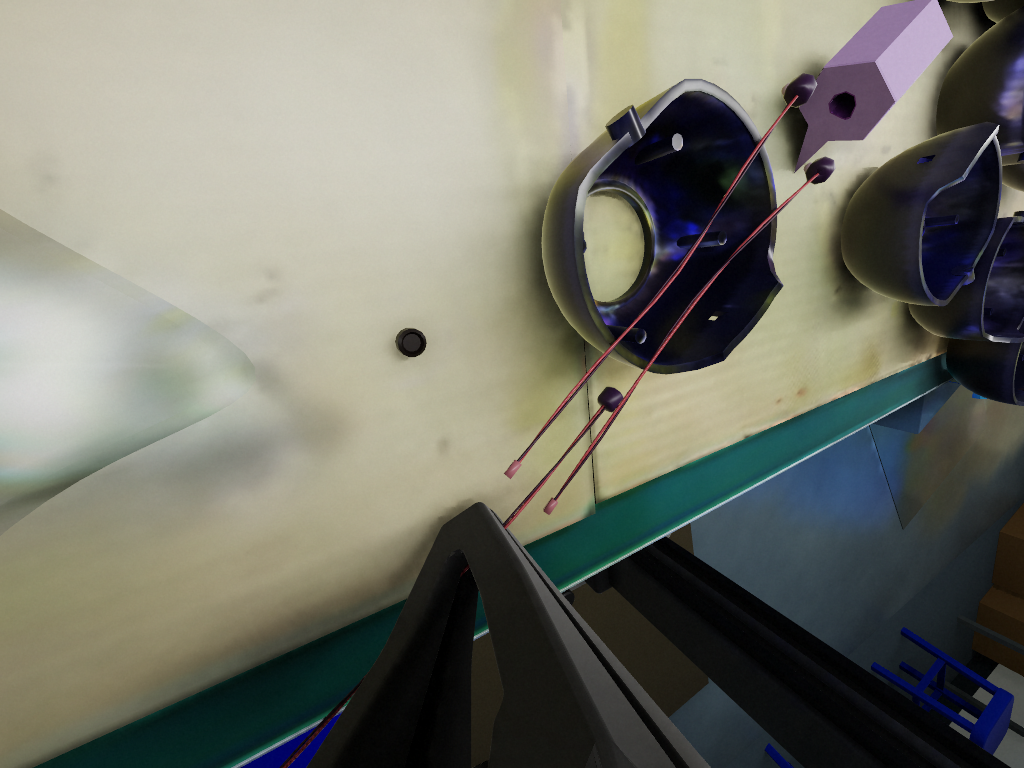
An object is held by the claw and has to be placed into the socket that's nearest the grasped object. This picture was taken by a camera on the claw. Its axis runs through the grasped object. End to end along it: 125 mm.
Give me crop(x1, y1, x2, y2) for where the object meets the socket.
crop(400, 10, 890, 500)
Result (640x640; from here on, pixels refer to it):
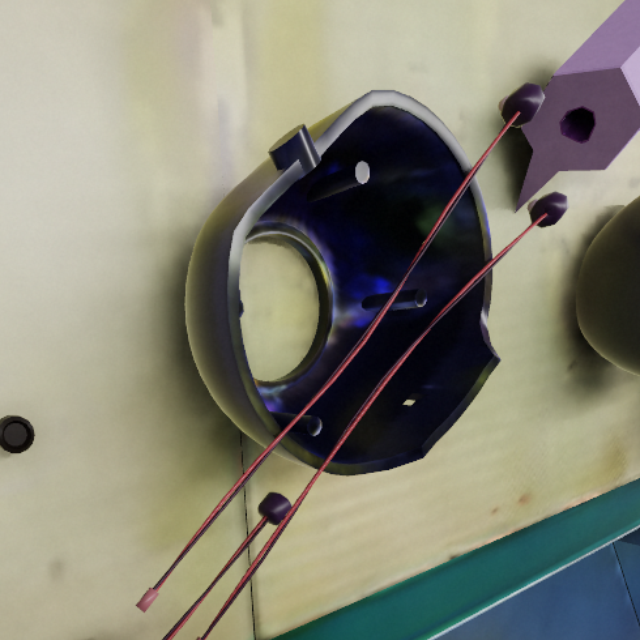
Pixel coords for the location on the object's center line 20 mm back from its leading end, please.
x=221, y=570
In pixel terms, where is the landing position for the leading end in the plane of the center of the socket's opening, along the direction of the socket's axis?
x=591, y=155
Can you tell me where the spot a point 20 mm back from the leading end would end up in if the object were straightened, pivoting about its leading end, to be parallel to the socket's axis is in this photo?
x=220, y=570
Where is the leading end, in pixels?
x=283, y=500
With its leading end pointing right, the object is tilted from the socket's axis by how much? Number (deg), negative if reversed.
-0.6
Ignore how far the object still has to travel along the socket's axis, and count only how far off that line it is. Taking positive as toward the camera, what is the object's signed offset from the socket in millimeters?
-4 mm
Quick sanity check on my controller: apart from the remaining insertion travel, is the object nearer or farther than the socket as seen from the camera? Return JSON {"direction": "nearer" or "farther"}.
{"direction": "farther"}
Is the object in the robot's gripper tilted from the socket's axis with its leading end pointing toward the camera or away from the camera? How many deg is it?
0.6 degrees toward
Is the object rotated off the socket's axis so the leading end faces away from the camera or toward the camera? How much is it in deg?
0.6 degrees toward
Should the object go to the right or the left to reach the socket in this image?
The left
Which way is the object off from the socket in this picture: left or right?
right
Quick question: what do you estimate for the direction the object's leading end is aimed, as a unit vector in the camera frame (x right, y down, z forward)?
[0.67, -0.71, 0.18]
